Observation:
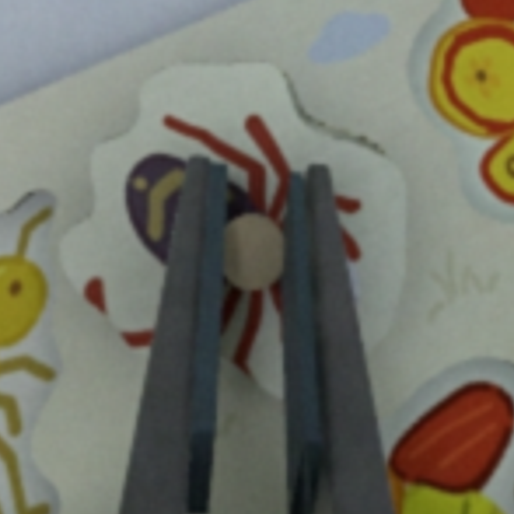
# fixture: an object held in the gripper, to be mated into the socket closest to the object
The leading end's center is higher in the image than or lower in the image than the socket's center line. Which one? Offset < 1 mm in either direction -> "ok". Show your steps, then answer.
Leading end at (236, 226), socket at (257, 200)
Gap along the axis ≈ 31.4 mm
Pushed straight in, it lands at (238, 234)
Its miss has a component of 33.9 px toward the bottom of the picture
Scale that way ≈ 4.61 px/mm
Offset = 33.9 / 4.61 = 7.4 mm
Answer: Lower
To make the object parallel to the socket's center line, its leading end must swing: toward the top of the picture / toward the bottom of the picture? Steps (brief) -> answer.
Leading end at (236, 226)
10 mm back along its center line: (237, 244)
If it were straight, that would be at (235, 222)
The difference has a component of 21.1 px toward the bottom of the picture
At about 6.05 px/mm, that's 21.1 / 6.05 = 3.5 mm
Its top leans asin(3.5 / 10) = 20° that way, so its leading end points toward the top of the picture
Answer: Down
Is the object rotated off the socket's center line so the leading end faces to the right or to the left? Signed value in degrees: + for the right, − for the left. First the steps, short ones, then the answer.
Leading end at (236, 226)
10 mm back along its center line: (237, 244)
If it were straight, that would be at (235, 222)
The difference has a component of 1.7 px to the right
At about 5.57 px/mm, that's 1.7 / 5.57 = 0.3 mm
Its top leans asin(0.3 / 10) = 2° that way, so its leading end points to the left
Answer: -2
